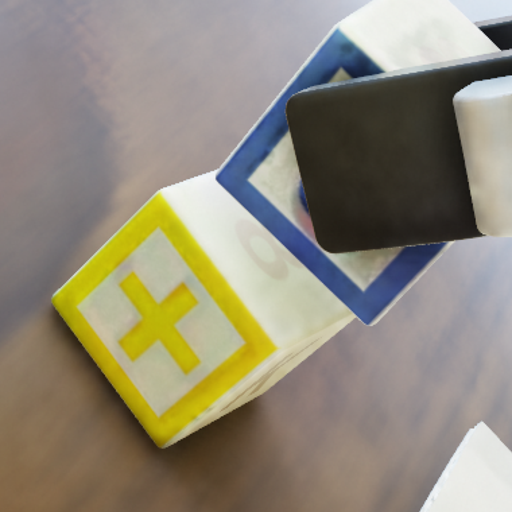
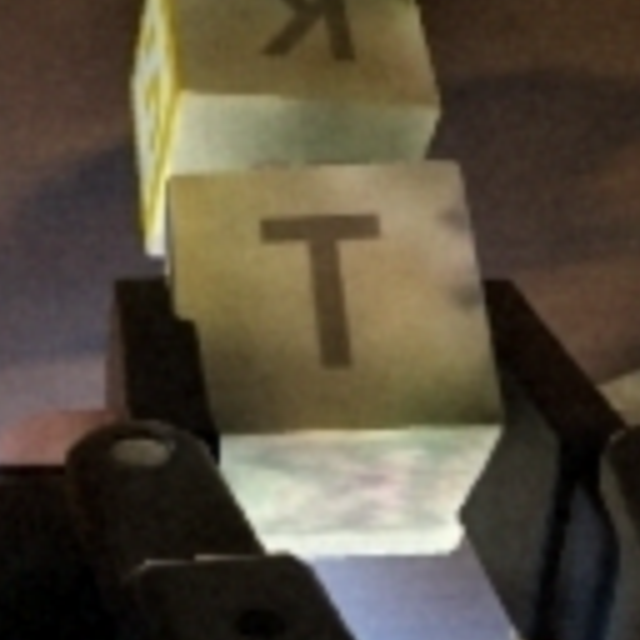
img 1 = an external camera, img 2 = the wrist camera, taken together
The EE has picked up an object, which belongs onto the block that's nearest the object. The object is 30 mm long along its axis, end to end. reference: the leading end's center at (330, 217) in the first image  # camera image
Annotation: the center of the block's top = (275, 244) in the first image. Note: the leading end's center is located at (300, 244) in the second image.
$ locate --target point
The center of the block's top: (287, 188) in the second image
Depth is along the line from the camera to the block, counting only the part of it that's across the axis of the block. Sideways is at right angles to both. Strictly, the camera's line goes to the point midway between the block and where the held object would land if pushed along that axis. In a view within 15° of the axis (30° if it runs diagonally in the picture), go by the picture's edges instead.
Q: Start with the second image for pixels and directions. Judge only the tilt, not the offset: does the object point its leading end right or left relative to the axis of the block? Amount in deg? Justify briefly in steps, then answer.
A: Leading end at (300, 244)
30 mm back along its center line: (329, 496)
If it were straight, that would be at (334, 482)
The difference has a component of 6.3 px left
At about 10.31 px/mm, that's 6.3 / 10.31 = 0.6 mm
Its rear end leans asin(0.6 / 30) = 1° that way, so its leading end points right
Final answer: Right, 1 degree
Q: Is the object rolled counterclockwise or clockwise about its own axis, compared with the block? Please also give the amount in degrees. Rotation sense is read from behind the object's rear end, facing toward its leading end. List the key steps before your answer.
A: Across its leading end, its midline runs from (163, 250) to (439, 239)
Matched to the block, that would run from (164, 239) to (435, 249)
So it's rolled about 8° counterclockwise
Final answer: Counterclockwise, 8 degrees
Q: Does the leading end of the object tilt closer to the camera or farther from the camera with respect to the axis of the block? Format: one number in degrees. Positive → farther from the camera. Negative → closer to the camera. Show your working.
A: If it were straight, the object would be seen about 51° from end-on
It's seen about 57° from end-on
Its rear end leans 57 - 51 = 6° farther from the camera, so its leading end points closer to the camera
Final answer: -6
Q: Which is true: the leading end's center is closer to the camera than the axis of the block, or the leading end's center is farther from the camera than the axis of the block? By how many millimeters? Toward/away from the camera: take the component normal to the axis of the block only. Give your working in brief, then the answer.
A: The second image: leading end at (300, 244), block at (287, 188)
The first image: leading end at (330, 217), block at (275, 244)
Let g be the gap along the axis, d the offset away from the second image's camera, and s the offset to the right in the second image
s ≈ 0.6 mm
In the second image it looks 6.3 mm out along the axis: 0.76 g + 0.65 d = 6.3
In the first image it looks 2.5 mm across the axis (down is positive): -0.99 d + 0.12 s = 2.5
Solving: g = 10.4 mm, d = -2.5 mm
Final answer: Closer, 2.5 mm
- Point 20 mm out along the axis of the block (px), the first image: (363, 164)
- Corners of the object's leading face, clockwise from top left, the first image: (207, 177), (298, 114), (442, 253), (367, 332)
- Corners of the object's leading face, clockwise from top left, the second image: (163, 167), (461, 155), (420, 311), (162, 321)
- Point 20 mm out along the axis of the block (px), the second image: (306, 329)
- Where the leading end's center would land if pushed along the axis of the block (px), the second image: (290, 173)
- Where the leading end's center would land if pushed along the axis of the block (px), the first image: (285, 257)
